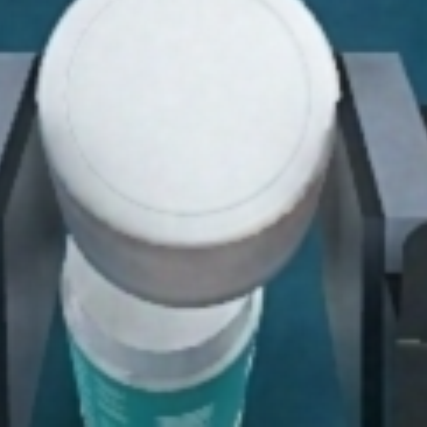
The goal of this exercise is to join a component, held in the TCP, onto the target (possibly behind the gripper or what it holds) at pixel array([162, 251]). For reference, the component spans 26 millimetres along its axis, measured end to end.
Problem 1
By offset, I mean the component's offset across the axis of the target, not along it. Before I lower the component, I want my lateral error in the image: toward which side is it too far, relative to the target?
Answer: The right.

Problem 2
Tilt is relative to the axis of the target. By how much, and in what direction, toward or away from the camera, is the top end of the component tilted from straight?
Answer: 3.9° toward the camera

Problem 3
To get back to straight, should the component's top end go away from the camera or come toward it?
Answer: Away

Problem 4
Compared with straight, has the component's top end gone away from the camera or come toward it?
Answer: Toward

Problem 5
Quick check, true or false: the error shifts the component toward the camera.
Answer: True
